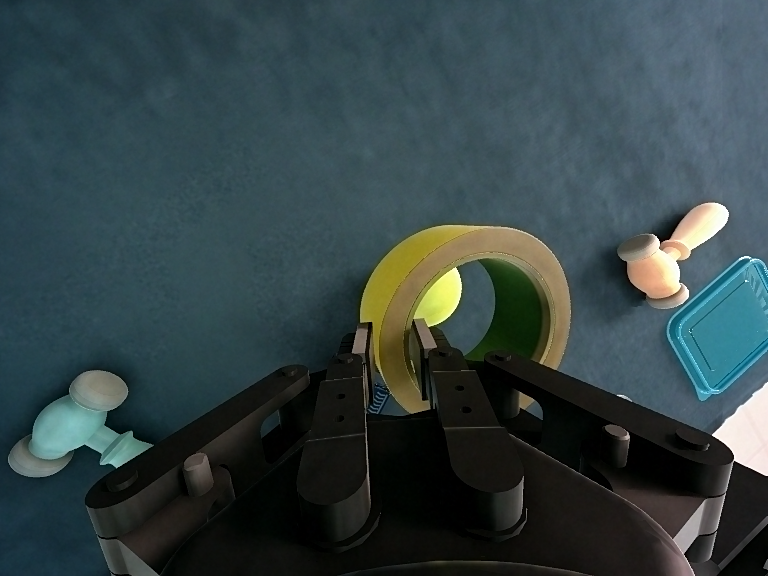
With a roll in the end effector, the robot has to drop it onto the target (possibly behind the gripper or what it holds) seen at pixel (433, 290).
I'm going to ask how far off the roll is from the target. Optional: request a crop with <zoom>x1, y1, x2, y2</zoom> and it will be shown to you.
<zoom>370, 180, 600, 410</zoom>
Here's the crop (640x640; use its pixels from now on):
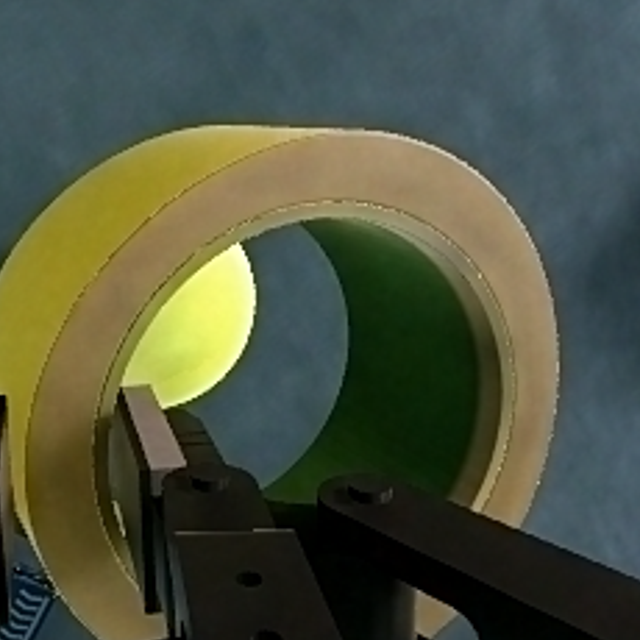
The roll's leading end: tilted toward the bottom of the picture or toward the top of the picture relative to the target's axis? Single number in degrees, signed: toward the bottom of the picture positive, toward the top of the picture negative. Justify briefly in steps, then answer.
Leading end at [199, 357]
30 mm back along its center line: [262, 398]
If it were straight, that would be at [254, 376]
The difference has a component of 18.6 px toward the bottom of the picture
At about 5.16 px/mm, that's 18.6 / 5.16 = 3.6 mm
Its tail end leans asin(3.6 / 30) = 7° that way, so its leading end points toward the top of the picture
So: -7
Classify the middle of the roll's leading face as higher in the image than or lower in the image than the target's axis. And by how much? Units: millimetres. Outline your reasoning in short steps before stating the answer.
Leading end at [199, 357], target at [177, 307]
Gap along the axis ≈ 31.2 mm
Pushed straight on, it lands at [157, 342]
Its miss has a component of 39.1 px toward the bottom of the picture
Scale that way ≈ 3.83 px/mm
Offset = 39.1 / 3.83 = 10.2 mm
So: 10.2 mm lower
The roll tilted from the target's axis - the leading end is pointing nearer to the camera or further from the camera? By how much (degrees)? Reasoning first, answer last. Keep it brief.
If it were straight, the roll would be seen about 22° from end-on
It's seen about 29° from end-on
Its tail end leans 29 - 22 = 7° further from the camera, so its leading end points nearer to the camera
So: 7° nearer
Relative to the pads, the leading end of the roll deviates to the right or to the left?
Left
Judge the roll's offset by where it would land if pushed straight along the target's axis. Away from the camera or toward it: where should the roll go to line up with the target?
Away from it
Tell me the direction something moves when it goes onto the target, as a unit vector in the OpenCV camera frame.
[-0.18, -0.06, 0.98]
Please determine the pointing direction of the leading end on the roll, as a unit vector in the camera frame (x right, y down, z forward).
[-0.24, -0.20, 0.95]
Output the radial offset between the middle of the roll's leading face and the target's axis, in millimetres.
10.6
